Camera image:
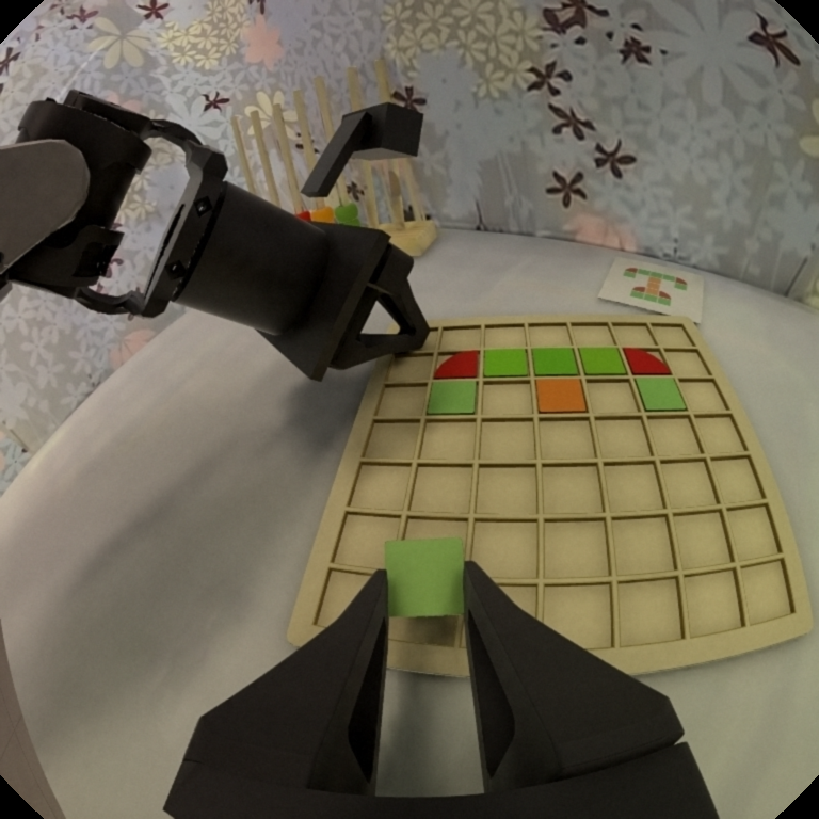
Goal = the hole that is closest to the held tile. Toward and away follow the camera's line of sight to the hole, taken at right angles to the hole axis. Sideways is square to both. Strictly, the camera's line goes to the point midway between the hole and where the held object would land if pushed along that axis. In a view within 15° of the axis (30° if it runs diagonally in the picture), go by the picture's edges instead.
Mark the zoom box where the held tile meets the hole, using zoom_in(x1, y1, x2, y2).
zoom_in(340, 490, 540, 690)
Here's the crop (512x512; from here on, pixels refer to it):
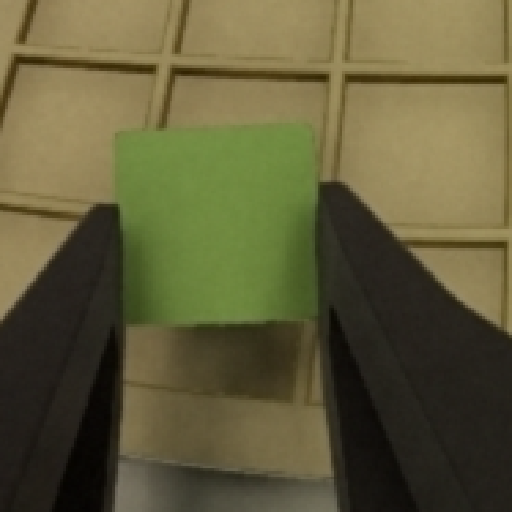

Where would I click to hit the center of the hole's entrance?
(211, 309)

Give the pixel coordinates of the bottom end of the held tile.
(218, 227)

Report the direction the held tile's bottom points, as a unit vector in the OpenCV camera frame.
[0.10, 0.54, 0.83]

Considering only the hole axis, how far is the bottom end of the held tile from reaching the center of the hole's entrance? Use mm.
27 mm

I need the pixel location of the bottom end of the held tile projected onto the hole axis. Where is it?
(174, 258)

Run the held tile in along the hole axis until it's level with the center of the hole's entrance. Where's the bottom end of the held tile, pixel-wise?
(247, 282)

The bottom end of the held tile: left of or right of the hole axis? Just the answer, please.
Right

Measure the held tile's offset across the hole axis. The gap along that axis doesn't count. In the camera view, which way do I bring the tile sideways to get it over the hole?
To the left

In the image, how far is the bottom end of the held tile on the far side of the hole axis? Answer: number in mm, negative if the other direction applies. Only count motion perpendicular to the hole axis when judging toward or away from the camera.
1

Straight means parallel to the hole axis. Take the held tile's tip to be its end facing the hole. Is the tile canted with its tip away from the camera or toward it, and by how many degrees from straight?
Tip away from the camera, 13°

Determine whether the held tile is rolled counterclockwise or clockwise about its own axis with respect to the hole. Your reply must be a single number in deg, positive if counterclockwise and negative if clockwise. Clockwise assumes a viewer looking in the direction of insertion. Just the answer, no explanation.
9

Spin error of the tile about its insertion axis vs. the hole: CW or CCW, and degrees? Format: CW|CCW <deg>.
CCW 9
